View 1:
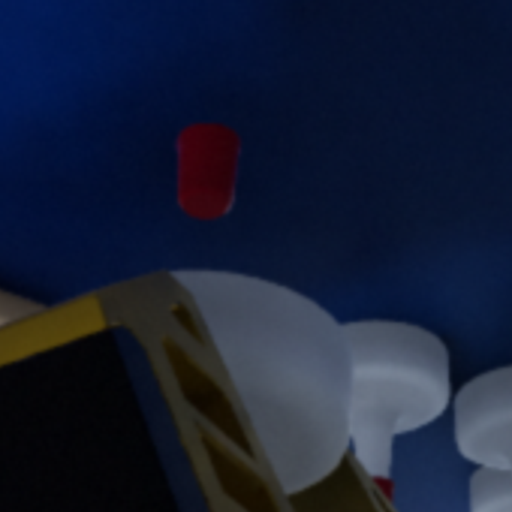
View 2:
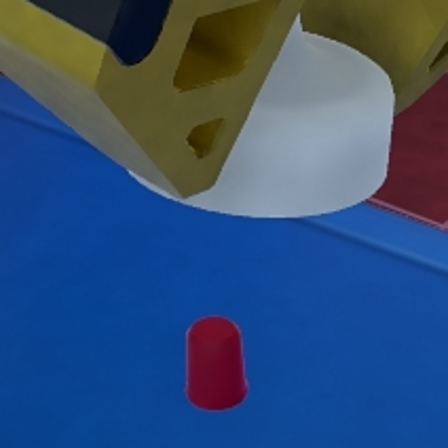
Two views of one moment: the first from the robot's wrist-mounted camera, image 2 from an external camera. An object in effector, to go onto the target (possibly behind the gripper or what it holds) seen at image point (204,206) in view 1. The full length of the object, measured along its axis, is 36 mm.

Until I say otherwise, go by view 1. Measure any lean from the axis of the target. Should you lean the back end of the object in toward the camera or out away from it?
away
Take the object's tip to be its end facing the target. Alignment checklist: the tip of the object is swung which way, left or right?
right
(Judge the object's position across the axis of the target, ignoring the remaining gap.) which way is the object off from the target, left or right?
right
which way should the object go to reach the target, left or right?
left
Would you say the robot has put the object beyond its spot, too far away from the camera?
No
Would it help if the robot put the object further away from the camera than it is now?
Yes
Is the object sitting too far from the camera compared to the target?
No
